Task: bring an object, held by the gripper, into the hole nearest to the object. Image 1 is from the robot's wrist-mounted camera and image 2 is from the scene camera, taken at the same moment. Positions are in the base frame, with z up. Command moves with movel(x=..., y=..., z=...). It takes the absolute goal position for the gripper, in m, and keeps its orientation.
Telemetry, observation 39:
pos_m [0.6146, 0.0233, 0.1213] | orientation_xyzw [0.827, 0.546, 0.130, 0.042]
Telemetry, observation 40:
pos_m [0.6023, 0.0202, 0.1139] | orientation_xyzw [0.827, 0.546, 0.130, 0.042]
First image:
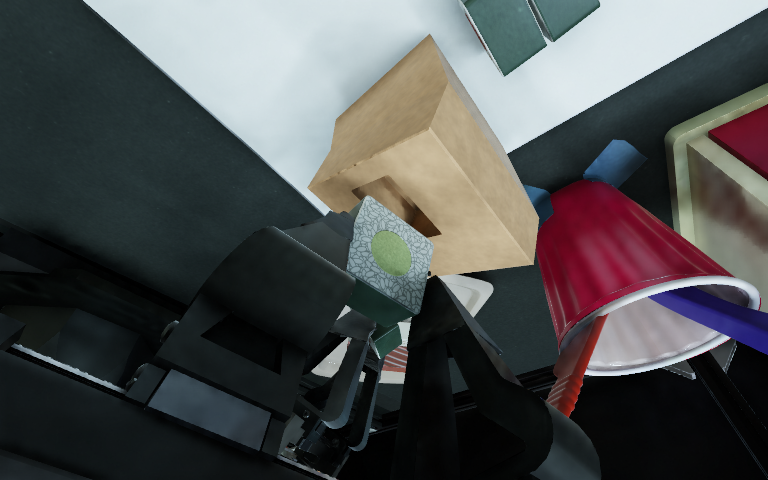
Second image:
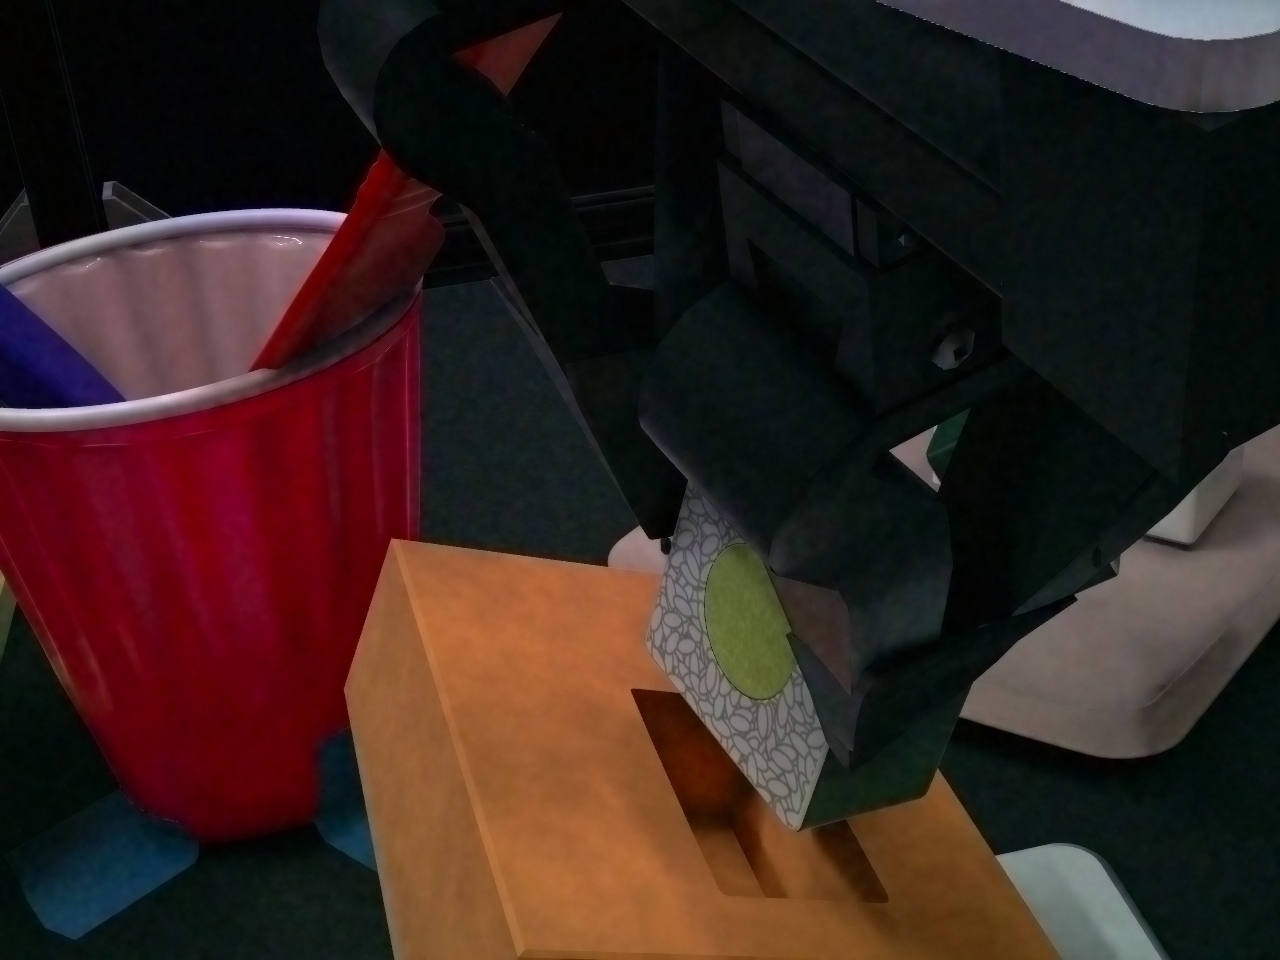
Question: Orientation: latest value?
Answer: [0.827, 0.546, 0.130, 0.042]
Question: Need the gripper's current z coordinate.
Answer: 0.1139
